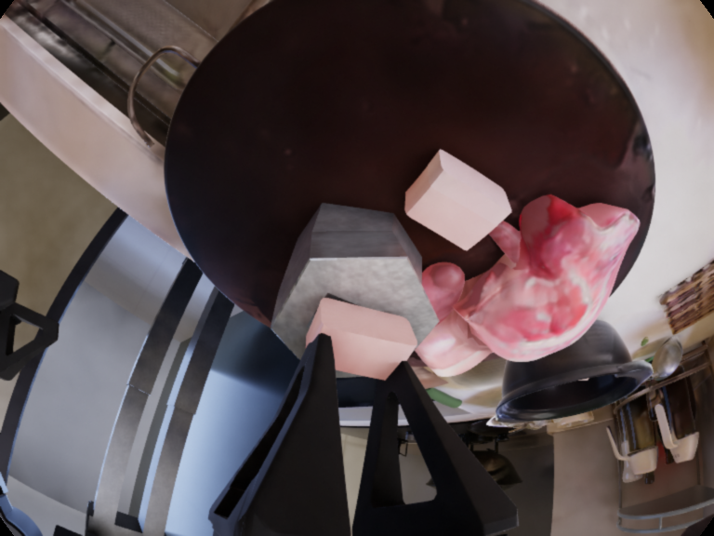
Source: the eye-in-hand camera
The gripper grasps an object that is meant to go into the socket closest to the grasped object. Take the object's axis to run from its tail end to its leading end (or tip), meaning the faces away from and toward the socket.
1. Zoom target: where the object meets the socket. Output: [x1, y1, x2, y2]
[260, 220, 440, 400]
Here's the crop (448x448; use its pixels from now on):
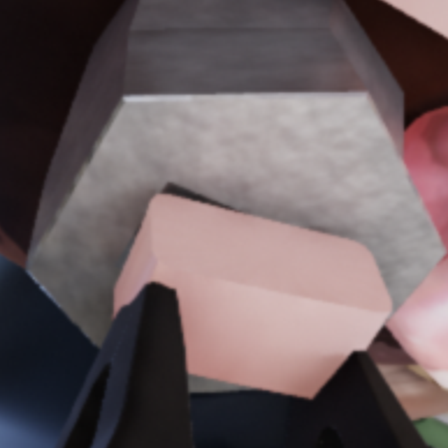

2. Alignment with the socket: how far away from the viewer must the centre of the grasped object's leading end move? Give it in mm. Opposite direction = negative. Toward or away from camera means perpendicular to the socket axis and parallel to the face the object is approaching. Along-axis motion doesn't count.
3

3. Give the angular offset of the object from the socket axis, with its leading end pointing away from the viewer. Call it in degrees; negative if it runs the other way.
-1

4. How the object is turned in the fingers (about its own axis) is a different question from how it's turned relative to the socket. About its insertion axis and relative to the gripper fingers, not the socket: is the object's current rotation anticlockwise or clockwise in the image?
anticlockwise

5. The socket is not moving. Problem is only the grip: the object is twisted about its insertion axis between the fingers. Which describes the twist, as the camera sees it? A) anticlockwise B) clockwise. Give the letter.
A

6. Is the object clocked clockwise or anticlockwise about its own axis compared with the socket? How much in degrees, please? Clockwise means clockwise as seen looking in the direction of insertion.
Anticlockwise, 9 deg

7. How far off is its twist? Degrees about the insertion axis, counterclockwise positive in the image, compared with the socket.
+9

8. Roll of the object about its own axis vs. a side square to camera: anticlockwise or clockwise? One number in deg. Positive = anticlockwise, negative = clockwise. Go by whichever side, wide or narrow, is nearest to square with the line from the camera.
-30

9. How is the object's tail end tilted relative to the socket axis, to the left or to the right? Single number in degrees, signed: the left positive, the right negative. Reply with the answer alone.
0

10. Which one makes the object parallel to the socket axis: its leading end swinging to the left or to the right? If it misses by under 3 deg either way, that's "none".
none

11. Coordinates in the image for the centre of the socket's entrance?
(242, 266)

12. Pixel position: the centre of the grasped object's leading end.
(242, 262)

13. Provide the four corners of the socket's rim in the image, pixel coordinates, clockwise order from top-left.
(172, 174), (367, 262), (300, 341), (112, 267)

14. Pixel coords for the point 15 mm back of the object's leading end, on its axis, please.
(252, 321)

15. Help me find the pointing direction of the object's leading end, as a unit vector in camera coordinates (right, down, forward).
[-0.11, -0.46, 0.88]

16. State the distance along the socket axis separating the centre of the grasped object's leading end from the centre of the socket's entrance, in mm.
2 mm

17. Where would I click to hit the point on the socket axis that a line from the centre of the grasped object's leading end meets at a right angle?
(243, 274)

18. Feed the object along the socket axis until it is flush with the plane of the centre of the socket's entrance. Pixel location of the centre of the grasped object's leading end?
(240, 255)
